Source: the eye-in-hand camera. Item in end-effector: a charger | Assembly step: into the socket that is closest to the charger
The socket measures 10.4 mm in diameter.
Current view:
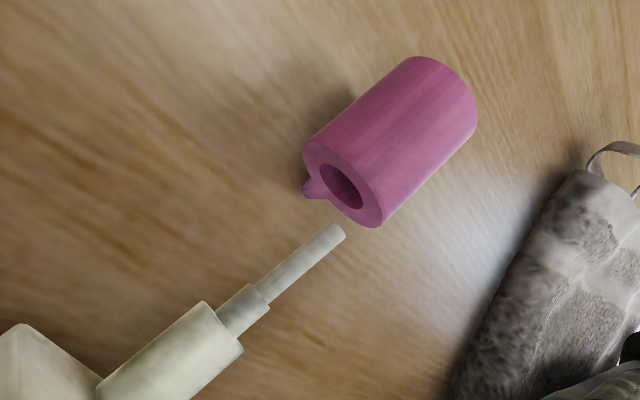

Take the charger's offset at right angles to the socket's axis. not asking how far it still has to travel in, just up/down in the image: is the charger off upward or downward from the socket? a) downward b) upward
a
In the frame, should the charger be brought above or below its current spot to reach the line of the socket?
Above
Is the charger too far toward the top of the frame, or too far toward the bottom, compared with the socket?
Too far toward the bottom
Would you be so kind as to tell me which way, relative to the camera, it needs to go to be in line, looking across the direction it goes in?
Away from the camera
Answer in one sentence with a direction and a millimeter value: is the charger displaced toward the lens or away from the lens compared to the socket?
It is displaced 0.9 mm toward the lens.
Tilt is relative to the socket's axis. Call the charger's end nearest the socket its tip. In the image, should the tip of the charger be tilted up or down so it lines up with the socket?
up
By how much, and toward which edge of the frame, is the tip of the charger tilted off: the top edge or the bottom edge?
4° toward the bottom edge
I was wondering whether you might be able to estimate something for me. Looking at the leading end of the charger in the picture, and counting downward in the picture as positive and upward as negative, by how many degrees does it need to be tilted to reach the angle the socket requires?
-4°
